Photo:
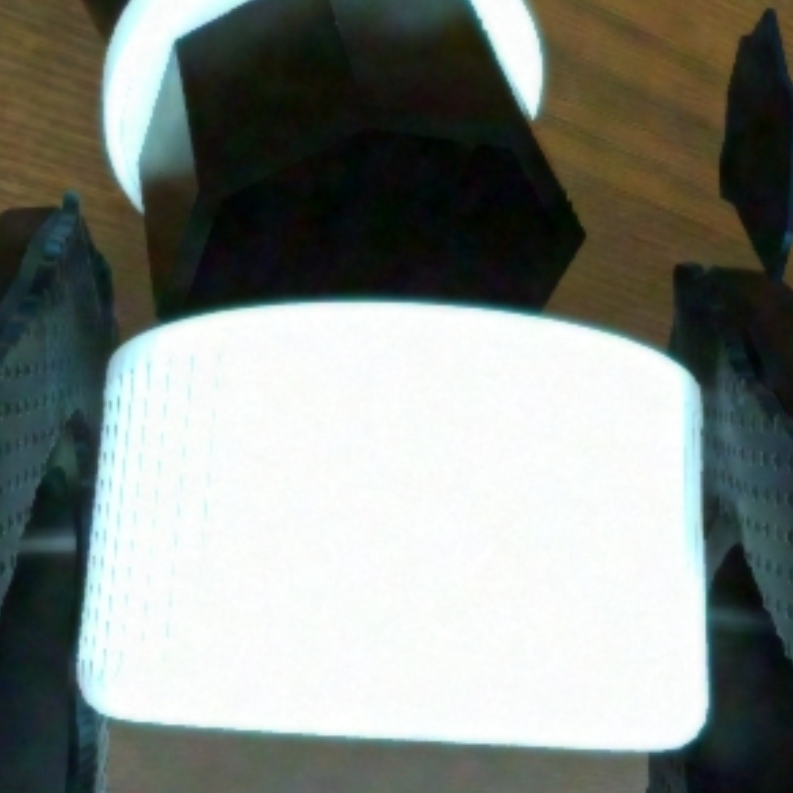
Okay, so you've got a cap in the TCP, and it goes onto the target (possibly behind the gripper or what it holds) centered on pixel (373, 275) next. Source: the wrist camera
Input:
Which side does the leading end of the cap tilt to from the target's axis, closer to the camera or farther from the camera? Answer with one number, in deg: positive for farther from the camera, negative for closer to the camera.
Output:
-22
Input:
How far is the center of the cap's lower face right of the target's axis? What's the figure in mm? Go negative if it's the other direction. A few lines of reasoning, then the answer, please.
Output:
Leading end at [400, 393], target at [373, 275]
Gap along the axis ≈ 8.6 mm
Pushed straight on, it lands at [367, 276]
Its miss has a component of 6.4 px left
Scale that way ≈ 17.4 px/mm
Offset = 6.4 / 17.4 = 0.4 mm
Answer: -0.4
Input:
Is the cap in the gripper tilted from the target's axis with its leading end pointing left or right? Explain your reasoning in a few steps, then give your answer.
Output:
Leading end at [400, 393]
10 mm back along its center line: [392, 590]
If it were straight, that would be at [447, 557]
The difference has a component of 63.6 px left
At about 20.64 px/mm, that's 63.6 / 20.64 = 3.1 mm
Its tail end leans asin(3.1 / 10) = 18° that way, so its leading end points right
Answer: right
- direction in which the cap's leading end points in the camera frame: [0.05, -0.92, 0.40]
